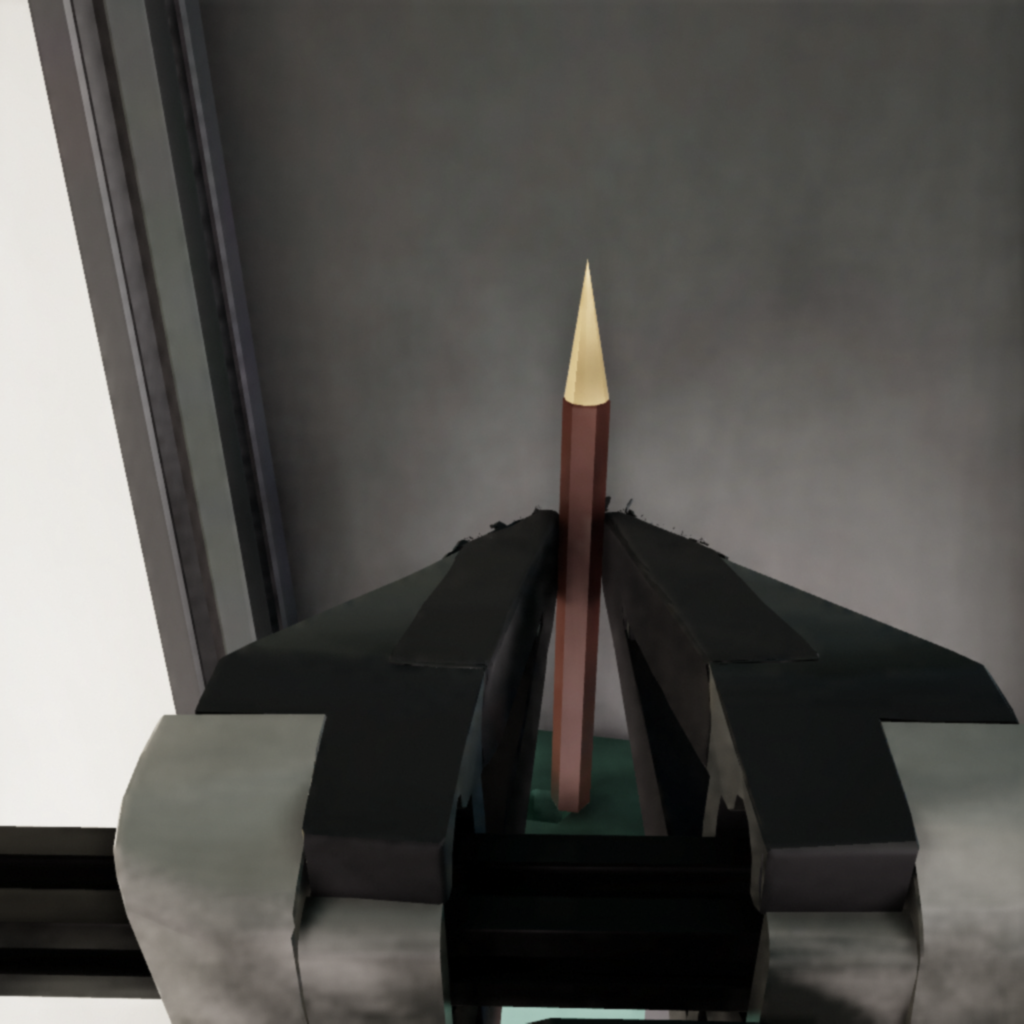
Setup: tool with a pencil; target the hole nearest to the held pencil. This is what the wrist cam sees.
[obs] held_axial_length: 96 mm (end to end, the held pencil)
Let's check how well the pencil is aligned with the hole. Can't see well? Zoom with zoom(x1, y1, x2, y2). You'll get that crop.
zoom(430, 610, 690, 870)
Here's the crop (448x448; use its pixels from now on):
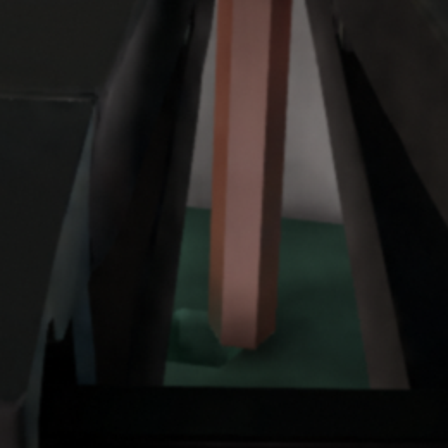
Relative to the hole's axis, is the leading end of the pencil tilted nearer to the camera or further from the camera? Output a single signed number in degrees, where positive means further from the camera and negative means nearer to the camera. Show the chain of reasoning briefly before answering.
If it were straight, the pencil would be seen about 55° from end-on
It's seen about 48° from end-on
Its back end leans 55 - 48 = 7° nearer to the camera, so its leading end points further from the camera
Final answer: 7
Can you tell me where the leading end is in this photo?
[241, 329]
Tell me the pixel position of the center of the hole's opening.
[199, 337]
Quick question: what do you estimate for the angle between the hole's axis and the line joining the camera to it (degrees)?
55 deg
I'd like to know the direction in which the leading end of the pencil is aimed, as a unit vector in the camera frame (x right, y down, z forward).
[-0.01, 0.89, 0.45]
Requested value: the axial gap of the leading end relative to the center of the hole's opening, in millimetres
1.4 mm
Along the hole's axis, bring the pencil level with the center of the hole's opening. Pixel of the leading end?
[240, 340]
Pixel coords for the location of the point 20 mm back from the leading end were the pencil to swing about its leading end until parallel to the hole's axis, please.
[250, 158]
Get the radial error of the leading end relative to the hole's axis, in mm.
4.3 mm
